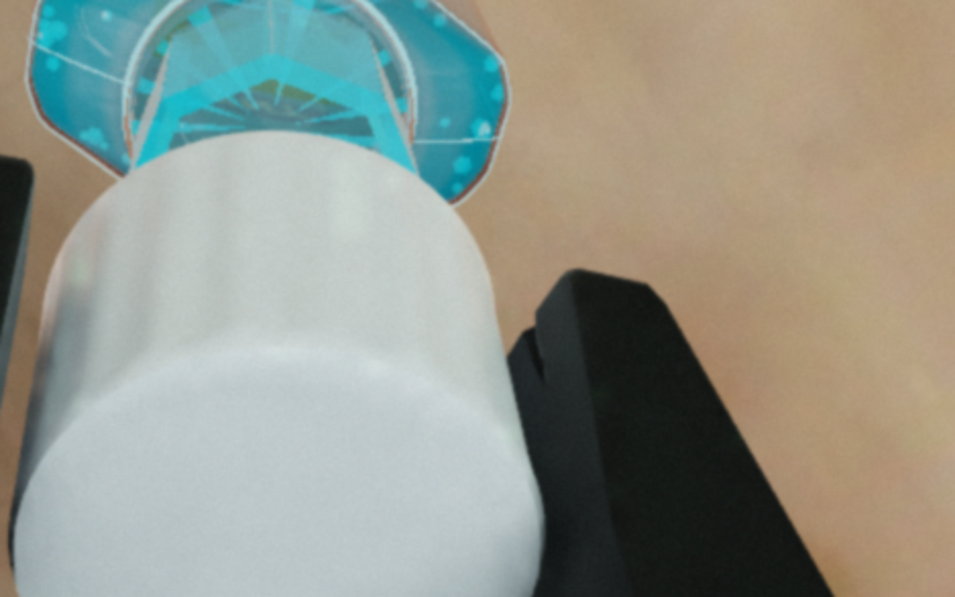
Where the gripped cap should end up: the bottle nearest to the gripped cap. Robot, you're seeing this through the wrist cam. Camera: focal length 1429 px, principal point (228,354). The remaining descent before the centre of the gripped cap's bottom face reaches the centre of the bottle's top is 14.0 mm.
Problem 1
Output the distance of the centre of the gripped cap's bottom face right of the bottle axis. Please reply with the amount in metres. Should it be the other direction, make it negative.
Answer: 0.000
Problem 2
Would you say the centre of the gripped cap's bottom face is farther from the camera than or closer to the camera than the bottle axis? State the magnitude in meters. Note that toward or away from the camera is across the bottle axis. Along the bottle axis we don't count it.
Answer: Farther, 0.002 m
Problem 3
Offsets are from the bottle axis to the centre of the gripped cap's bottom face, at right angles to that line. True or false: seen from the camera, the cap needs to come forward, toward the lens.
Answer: True
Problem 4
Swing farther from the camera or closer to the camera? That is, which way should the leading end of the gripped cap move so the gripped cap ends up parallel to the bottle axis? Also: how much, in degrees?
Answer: Farther, 4.9 deg
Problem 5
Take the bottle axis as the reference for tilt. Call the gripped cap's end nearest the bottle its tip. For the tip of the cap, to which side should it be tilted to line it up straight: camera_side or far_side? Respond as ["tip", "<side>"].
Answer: ["tip", "far_side"]
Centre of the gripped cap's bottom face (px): (268,333)
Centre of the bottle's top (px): (273,201)
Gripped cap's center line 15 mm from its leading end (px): (274,520)
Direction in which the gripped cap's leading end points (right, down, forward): [0.01, -0.54, 0.84]
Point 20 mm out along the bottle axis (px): (278,360)
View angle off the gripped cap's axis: 32.1 deg
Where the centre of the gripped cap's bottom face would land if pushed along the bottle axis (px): (266,226)
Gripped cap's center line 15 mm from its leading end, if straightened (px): (271,496)
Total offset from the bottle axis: 0.002 m
